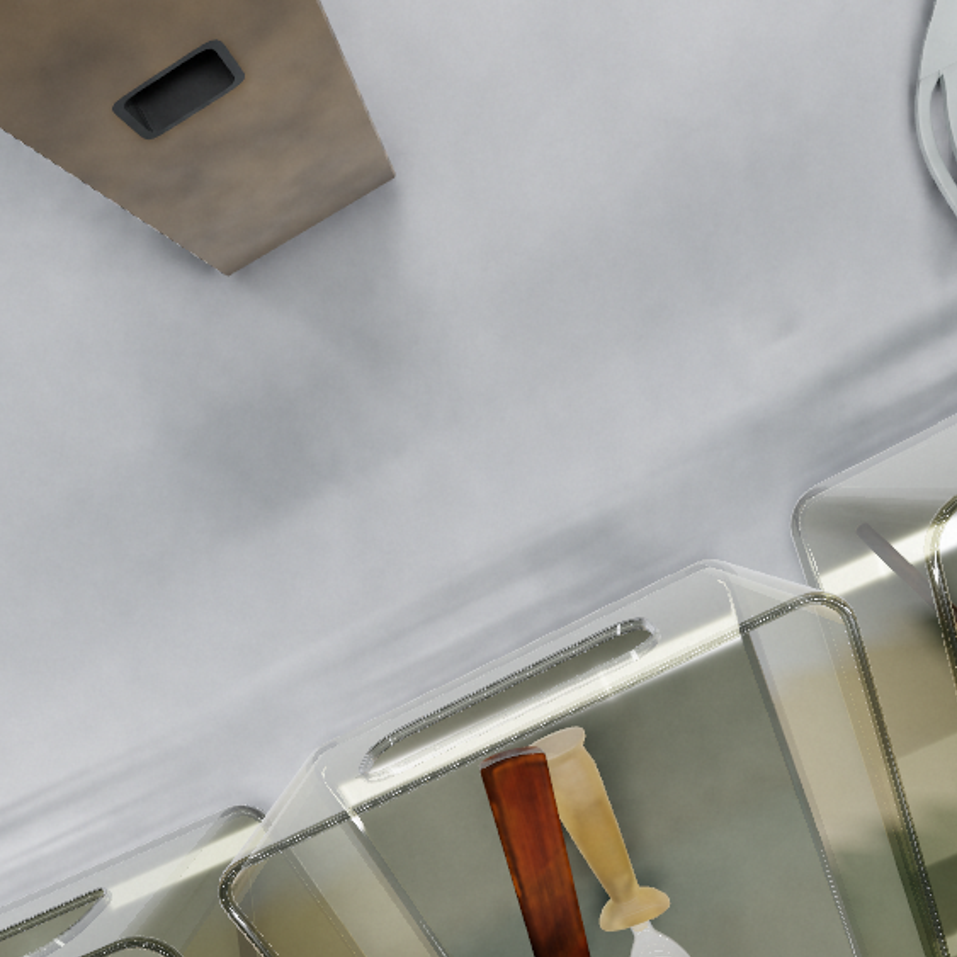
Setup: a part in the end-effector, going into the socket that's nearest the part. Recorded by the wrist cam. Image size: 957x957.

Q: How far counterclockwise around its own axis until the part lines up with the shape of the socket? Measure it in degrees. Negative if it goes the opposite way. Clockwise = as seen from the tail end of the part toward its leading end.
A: 9
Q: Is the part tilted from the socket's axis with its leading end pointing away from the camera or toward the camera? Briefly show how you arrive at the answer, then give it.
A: If it were straight, the part would be seen about 110° from end-on
It's seen about 102° from end-on
Its tail end leans 110 - 102 = 8° toward the camera, so its leading end points away from the camera
=> Away
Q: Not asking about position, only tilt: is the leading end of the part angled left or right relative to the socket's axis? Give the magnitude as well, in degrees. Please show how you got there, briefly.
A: Leading end at (510, 753)
50 mm back along its center line: (556, 935)
If it were straight, that would be at (592, 906)
The difference has a component of 44.2 px left
At about 3.78 px/mm, that's 44.2 / 3.78 = 11.7 mm
Its tail end leans asin(11.7 / 50) = 14° that way, so its leading end points right
=> 14° right
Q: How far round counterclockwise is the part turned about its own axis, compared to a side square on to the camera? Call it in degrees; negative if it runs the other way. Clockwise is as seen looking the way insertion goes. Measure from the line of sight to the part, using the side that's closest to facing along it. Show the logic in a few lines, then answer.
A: Across its leading end, its midline runs from (478, 761) to (541, 744)
Square to the camera, that would run from (478, 761) to (541, 745)
So it's rolled about 2° clockwise
=> -2
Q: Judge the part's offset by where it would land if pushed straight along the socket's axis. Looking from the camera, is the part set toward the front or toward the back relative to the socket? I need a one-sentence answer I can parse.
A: It is set toward the back.
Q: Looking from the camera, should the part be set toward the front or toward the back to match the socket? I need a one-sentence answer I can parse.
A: It should be set toward the front.
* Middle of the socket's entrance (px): (180, 92)
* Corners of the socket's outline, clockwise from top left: (119, 104), (210, 44), (238, 81), (153, 135)
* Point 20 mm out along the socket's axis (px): (254, 233)
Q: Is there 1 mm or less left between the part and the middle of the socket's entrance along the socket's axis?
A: No
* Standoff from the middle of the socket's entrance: 127.9 mm
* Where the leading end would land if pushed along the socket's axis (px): (170, 122)
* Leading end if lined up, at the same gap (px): (527, 752)
